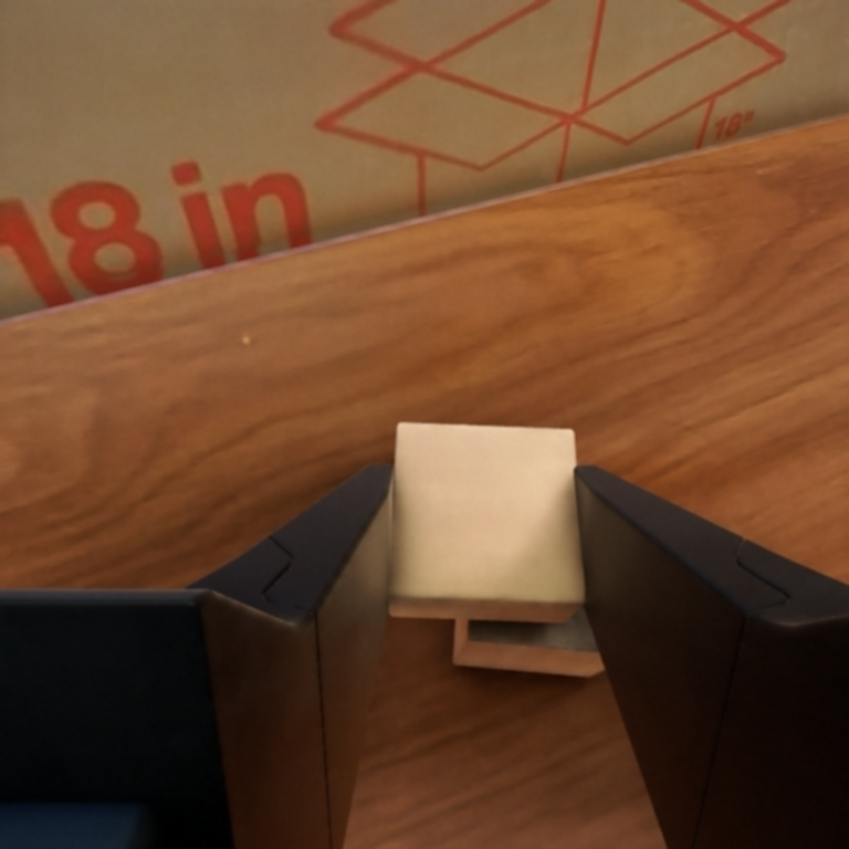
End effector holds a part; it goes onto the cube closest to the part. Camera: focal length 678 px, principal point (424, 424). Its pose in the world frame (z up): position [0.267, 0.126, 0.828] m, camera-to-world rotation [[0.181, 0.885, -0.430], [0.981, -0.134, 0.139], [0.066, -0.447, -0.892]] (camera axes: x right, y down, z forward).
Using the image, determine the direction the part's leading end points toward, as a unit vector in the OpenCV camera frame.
[-0.01, 0.45, 0.89]

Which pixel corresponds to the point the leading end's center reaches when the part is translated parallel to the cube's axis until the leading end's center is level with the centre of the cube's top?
(476, 539)

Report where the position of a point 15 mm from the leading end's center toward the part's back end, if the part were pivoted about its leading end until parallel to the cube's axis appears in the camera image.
(491, 508)

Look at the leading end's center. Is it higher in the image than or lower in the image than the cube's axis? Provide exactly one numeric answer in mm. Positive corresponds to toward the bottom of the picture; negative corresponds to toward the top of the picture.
-4

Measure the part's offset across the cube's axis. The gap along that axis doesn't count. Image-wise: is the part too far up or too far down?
Too far up

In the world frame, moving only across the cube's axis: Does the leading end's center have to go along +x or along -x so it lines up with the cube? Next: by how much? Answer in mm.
+x, 6 mm

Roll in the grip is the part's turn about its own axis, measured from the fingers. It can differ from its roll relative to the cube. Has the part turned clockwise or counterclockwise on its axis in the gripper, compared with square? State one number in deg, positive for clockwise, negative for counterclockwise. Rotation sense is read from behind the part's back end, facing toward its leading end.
2

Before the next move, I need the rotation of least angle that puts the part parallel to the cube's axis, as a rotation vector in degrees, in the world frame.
[-3, 1, 0]

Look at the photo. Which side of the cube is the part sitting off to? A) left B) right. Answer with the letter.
A

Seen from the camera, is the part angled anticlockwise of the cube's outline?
Yes

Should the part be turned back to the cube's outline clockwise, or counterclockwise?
clockwise

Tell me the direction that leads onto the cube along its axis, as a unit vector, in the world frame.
[0.00, 0.00, -1.00]

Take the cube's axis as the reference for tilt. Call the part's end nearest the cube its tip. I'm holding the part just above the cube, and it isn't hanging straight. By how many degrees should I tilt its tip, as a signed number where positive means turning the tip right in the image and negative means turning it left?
-3°

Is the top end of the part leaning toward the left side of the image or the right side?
Left side

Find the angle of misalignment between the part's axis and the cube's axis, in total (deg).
3°
